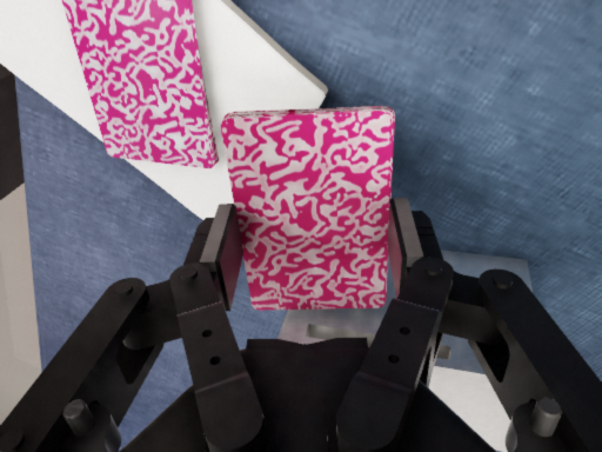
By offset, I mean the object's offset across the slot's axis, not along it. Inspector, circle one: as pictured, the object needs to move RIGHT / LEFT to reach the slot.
Right
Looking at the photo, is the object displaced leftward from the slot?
Yes
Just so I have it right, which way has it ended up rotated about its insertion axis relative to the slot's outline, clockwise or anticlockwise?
Anticlockwise
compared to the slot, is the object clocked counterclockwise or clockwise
counterclockwise
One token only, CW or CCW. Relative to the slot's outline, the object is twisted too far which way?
CCW
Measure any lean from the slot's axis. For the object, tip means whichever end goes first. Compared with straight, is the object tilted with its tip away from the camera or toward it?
It's tilted with its tip toward the camera.
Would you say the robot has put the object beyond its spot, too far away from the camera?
Yes
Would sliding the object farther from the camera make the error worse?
Yes
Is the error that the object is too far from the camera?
Yes
